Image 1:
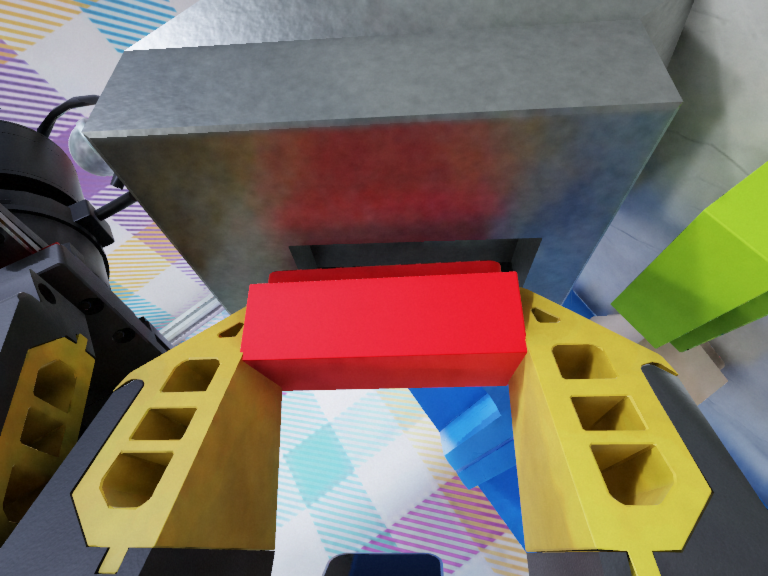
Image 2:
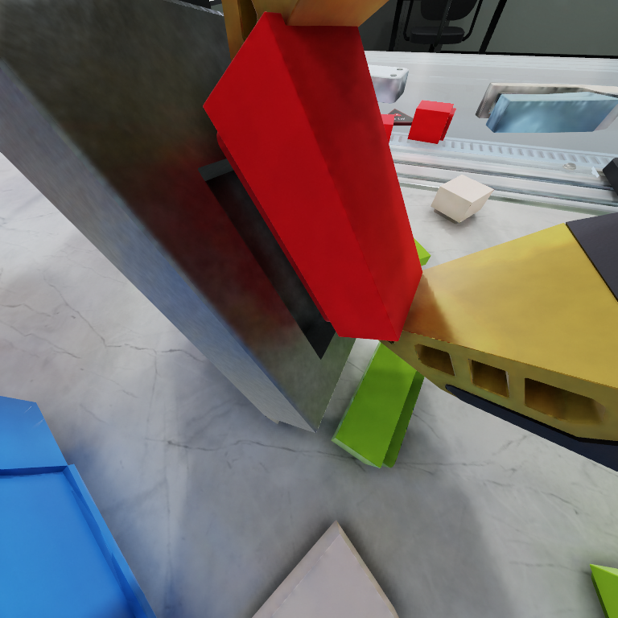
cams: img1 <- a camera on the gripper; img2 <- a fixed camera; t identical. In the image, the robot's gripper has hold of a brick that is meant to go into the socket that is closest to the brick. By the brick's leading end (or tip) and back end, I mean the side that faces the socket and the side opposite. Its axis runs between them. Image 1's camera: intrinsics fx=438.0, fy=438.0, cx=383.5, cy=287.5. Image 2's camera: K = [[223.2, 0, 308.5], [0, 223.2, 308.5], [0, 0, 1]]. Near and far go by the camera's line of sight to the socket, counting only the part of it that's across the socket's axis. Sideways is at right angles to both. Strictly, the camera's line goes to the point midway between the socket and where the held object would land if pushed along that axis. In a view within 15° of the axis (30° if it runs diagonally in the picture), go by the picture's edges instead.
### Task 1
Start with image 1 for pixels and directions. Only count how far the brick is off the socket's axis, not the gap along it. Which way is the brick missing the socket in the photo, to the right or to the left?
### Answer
It's missing it to the left.
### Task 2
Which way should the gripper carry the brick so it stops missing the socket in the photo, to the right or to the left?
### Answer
It should carry it to the right.
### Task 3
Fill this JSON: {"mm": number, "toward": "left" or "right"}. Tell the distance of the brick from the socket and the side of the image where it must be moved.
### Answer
{"mm": 7.7, "toward": "right"}
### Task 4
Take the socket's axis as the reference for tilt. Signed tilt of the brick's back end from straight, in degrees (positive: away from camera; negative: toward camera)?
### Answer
+5°
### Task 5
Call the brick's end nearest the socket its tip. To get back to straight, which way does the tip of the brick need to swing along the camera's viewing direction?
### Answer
Away from the camera
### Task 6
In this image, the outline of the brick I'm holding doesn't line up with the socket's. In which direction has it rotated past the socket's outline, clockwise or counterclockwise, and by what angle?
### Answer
Counterclockwise, 2°.
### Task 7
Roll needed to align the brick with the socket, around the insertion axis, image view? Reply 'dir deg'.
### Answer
cw 2
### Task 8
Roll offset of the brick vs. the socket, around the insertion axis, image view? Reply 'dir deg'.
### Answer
ccw 2
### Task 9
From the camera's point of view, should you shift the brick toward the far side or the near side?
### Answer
The far side
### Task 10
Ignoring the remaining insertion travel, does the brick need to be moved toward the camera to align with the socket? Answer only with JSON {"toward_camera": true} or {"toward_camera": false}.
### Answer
{"toward_camera": false}
